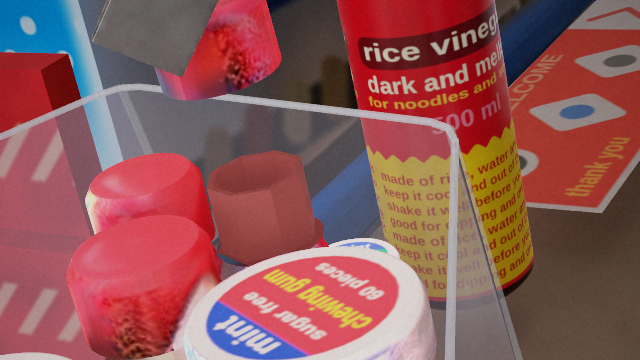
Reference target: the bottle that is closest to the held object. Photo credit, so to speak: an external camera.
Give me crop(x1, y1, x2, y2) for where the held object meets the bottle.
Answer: crop(50, 0, 330, 280)
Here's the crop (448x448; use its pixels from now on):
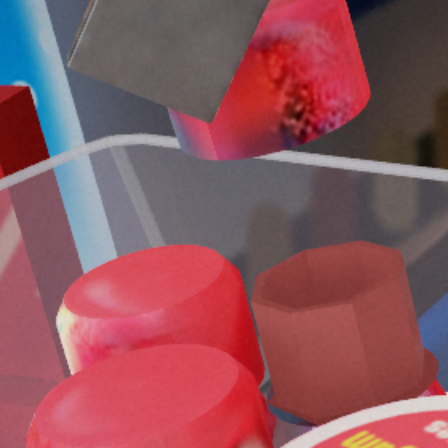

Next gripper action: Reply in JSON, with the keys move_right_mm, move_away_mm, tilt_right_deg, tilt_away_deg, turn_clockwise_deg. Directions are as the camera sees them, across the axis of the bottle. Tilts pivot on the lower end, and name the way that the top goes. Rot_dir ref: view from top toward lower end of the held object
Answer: {"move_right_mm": 1.9, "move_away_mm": -7.5, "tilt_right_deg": 3, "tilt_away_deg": 1, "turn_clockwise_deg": 0}
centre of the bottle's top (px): (326, 275)
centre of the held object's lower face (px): (274, 118)
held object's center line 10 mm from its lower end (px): (256, 55)
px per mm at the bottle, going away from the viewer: 2.7
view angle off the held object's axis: 70°
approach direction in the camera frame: [0.20, 0.89, 0.41]
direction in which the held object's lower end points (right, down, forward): [0.24, 0.87, 0.43]
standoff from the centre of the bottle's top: 23.0 mm
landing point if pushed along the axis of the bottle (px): (309, 259)
